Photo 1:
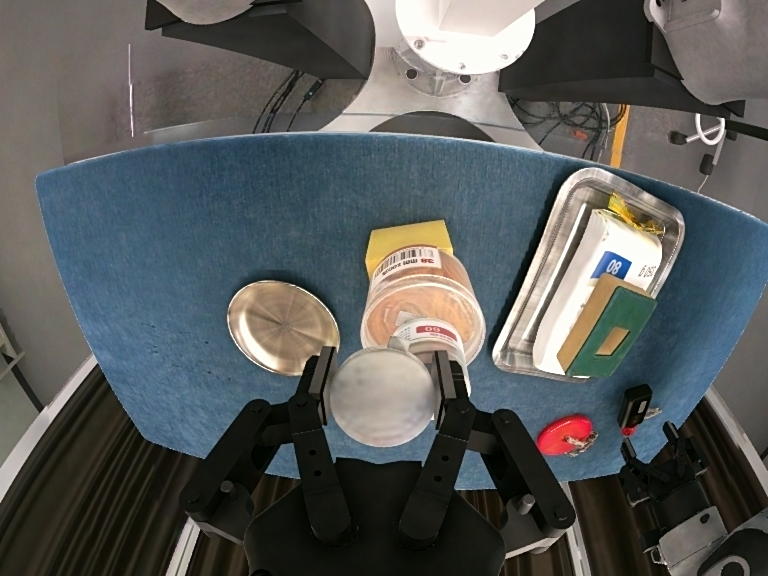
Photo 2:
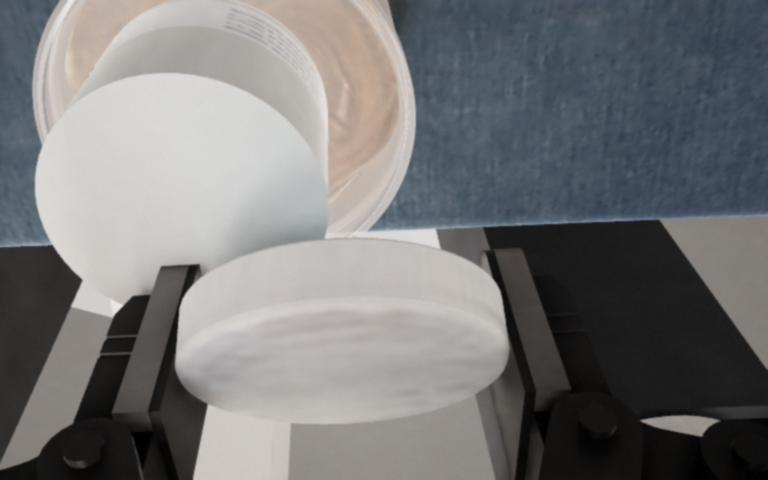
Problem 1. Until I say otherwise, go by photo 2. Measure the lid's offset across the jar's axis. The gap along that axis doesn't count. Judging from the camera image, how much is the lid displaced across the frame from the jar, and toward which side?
27.7 mm toward the right

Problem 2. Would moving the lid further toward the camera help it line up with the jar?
Yes

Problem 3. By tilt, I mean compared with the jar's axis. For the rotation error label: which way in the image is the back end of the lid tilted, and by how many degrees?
Right, 5°

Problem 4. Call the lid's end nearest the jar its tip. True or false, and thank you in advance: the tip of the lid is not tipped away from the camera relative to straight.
True

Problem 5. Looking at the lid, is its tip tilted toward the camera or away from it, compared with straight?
toward
